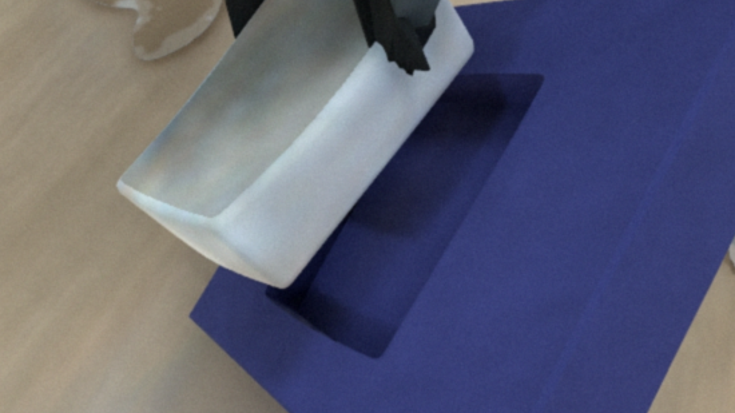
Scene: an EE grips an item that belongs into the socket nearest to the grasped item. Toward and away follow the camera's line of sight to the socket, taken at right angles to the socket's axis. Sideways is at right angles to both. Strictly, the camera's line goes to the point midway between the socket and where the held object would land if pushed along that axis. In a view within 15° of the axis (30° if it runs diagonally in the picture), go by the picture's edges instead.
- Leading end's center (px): (321, 156)
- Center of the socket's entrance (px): (386, 197)
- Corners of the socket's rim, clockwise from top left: (391, 73), (548, 73), (379, 376), (260, 294)
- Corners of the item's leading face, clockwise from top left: (344, 55), (481, 48), (286, 305), (187, 245)
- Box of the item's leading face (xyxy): [187, 48, 481, 305]
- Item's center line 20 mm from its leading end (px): (257, 89)
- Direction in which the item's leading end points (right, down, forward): [0.58, 0.60, 0.55]
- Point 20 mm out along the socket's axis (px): (320, 148)
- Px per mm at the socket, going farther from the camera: 2.5
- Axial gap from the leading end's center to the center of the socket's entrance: 15.1 mm
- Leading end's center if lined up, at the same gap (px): (337, 160)
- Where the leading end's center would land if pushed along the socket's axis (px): (369, 191)

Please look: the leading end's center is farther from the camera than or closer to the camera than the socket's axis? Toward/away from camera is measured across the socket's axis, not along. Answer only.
Farther

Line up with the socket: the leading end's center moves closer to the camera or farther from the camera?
Closer

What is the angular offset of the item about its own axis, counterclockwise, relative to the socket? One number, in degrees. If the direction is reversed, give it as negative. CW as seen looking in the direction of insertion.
1

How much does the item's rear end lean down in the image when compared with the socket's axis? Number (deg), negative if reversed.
-9

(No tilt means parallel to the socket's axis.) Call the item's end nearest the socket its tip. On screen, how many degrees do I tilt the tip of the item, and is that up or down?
9°, up
